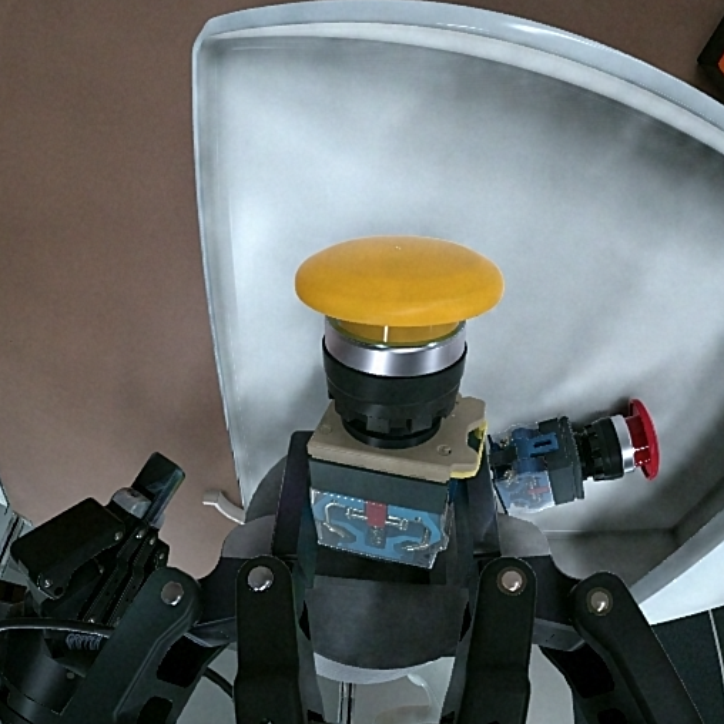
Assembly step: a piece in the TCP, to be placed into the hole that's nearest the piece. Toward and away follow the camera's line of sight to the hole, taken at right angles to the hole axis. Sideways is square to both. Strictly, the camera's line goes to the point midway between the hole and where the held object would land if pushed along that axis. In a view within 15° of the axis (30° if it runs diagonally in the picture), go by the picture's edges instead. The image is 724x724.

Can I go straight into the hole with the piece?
Not yet. Swing the piece's rear end 10° right and 6° to the near side, pivoting on its leading end. Turn it 13° counterclockwise, as seen from its rear end. Then push it straight in.
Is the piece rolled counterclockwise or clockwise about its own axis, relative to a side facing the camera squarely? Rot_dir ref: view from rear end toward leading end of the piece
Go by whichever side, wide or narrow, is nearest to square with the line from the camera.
clockwise
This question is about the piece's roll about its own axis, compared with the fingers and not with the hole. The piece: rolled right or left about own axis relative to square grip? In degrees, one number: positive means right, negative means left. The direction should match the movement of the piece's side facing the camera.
-13
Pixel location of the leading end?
(384, 523)
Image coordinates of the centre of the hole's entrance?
(381, 533)
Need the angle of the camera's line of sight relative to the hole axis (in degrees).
28°
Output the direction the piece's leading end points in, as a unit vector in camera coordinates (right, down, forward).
[0.01, 0.81, 0.59]
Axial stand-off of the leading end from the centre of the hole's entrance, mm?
6.1 mm
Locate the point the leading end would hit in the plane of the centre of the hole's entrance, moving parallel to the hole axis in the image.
(381, 531)
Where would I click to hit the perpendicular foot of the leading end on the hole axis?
(384, 524)
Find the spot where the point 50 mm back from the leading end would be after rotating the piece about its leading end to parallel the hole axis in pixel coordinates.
(428, 409)
